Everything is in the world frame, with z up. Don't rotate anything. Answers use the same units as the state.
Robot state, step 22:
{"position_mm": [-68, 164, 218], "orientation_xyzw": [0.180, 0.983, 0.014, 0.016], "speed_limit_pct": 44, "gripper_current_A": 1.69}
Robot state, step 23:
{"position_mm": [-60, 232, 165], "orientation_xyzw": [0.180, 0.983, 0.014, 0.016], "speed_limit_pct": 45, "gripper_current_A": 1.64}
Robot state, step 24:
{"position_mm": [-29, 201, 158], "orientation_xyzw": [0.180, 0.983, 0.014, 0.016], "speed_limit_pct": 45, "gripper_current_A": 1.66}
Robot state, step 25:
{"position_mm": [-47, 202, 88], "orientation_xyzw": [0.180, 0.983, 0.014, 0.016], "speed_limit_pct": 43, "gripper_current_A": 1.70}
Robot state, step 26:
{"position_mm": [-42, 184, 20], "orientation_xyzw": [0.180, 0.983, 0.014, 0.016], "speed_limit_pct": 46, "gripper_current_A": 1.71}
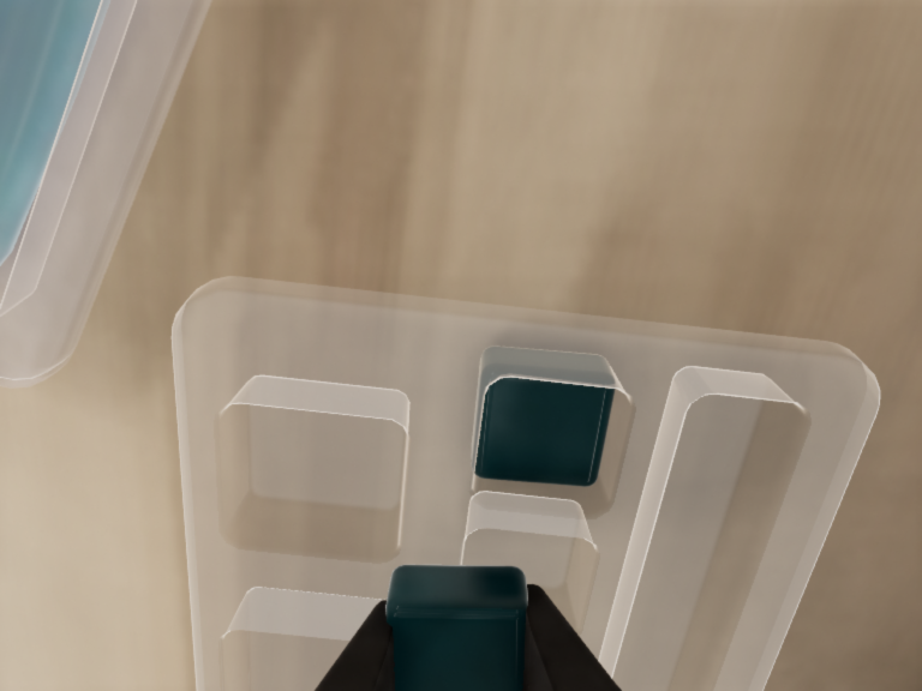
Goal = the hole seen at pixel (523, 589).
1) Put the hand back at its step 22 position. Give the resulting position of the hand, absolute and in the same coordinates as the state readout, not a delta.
[-68, 164, 218]
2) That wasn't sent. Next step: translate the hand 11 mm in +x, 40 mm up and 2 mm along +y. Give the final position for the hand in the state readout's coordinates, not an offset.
[-31, 186, 60]
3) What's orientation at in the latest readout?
[0.180, 0.983, 0.014, 0.016]
